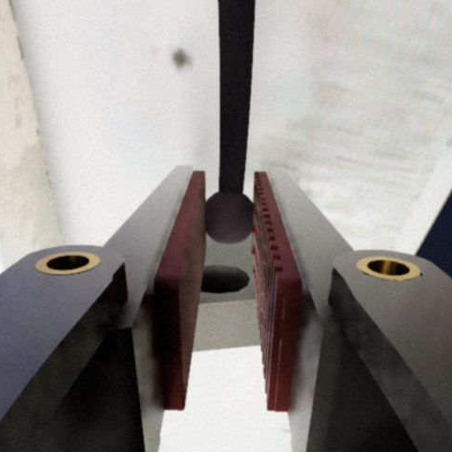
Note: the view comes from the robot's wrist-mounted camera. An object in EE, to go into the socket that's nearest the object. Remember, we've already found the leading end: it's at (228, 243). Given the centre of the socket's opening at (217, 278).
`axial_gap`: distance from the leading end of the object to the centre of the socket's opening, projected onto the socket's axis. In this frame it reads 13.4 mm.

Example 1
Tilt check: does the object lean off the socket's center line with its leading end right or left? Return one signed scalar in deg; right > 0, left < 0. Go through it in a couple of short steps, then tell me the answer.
Leading end at (228, 243)
50 mm back along its center line: (230, 15)
If it were straight, that would be at (229, 17)
The difference has a component of 1.2 px right
At about 4.96 px/mm, that's 1.2 / 4.96 = 0.2 mm
Its rear end leans asin(0.2 / 50) = 0° that way
Answer: 0
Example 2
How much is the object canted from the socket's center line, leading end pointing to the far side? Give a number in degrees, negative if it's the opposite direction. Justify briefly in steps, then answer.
If it were straight, the object would be seen about 61° from end-on
It's seen about 66° from end-on
Its rear end leans 66 - 61 = 5° to the far side, so its leading end points to the near side
Answer: -5
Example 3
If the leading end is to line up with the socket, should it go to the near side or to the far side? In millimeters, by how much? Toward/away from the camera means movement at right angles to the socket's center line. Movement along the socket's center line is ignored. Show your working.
Leading end at (228, 243), socket at (217, 278)
Gap along the axis ≈ 13.4 mm
Pushed straight in, it lands at (228, 284)
Its miss has a component of 6.2 px to the near side
Scale that way ≈ 1.91 px/mm
Offset = 6.2 / 1.91 = 3.2 mm
Answer: 3.2 mm to the far side
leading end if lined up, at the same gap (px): (216, 237)
